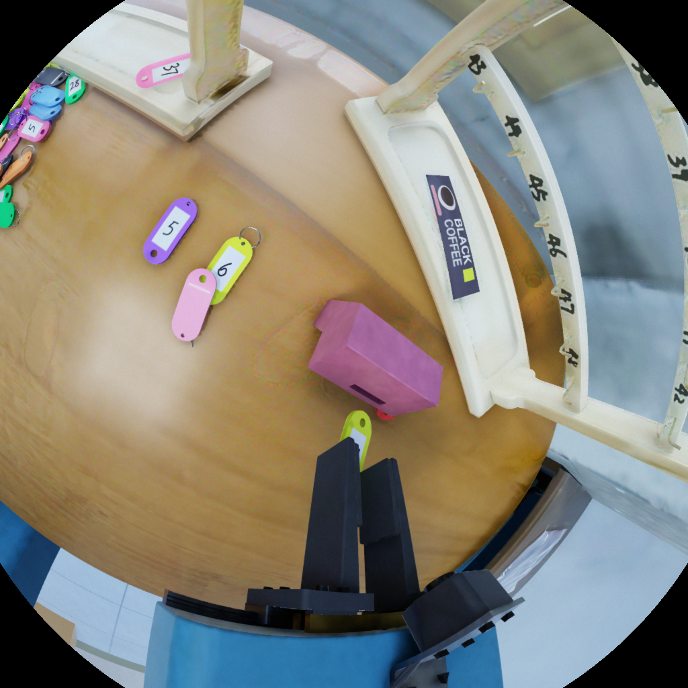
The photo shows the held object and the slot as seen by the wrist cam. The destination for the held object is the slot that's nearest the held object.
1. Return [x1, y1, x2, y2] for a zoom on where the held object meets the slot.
[310, 360, 410, 460]
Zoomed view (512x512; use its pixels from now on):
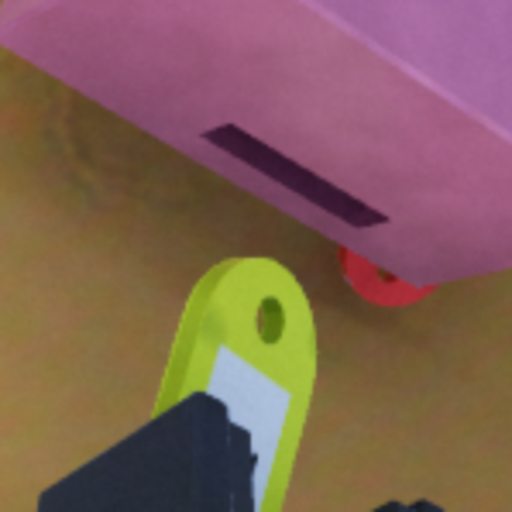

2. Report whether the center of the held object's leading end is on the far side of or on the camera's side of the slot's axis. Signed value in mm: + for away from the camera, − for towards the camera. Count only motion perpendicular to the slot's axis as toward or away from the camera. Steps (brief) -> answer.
Leading end at [274, 268], slot at [297, 178]
Gap along the axis ≈ 9.9 mm
Pushed straight in, it lands at [296, 189]
Its miss has a component of 10.6 px away from the camera
Scale that way ≈ 3.71 px/mm
Offset = 10.6 / 3.71 = 2.9 mm
Answer: 2.9

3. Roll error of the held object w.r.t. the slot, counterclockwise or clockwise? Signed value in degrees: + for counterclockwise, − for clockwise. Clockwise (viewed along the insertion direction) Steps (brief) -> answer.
Across its leading end, its midline runs from [263, 268] to [284, 267]
Matched to the slot, that would run from [266, 270] to [282, 265]
So it's rolled about 17° clockwise
Answer: -17

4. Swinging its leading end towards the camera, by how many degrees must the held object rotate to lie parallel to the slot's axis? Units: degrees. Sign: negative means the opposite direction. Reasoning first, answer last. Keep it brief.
If it were straight, the held object would be seen about 69° from end-on
It's seen about 68° from end-on
Its rear end leans 69 - 68 = 1° towards the camera, so its leading end points away from the camera
Answer: 1
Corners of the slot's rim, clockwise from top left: [198, 134], [230, 122], [392, 220], [358, 229]
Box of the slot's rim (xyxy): [198, 122, 392, 229]
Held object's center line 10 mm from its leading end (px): [251, 350]
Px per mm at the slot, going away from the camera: 3.8
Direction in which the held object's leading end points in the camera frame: [0.27, -0.78, 0.57]
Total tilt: 1 deg
